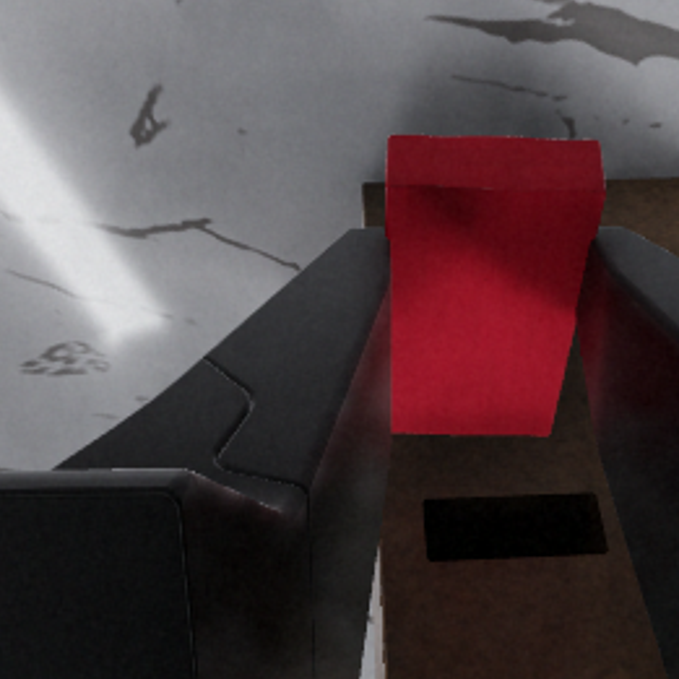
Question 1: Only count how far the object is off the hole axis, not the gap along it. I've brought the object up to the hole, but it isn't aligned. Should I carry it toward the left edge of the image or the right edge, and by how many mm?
The right edge, 7.4 mm

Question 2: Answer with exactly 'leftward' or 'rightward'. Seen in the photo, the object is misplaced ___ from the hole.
leftward

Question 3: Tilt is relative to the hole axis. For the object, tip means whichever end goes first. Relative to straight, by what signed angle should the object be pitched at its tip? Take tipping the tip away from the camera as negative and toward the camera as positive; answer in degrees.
+7°

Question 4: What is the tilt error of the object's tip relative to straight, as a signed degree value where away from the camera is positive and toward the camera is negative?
+7°

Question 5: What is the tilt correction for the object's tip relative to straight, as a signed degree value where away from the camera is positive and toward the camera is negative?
-7°

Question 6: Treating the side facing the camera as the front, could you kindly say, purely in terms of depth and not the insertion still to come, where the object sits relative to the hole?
Behind it

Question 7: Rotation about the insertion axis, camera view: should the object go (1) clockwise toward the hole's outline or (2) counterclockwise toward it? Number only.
2

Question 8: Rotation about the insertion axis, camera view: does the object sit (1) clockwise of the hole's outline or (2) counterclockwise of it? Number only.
1

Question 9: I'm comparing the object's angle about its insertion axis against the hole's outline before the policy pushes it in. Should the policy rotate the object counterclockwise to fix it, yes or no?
Yes.

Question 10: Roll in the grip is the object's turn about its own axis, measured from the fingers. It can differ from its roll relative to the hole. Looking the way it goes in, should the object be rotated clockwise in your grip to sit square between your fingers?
No
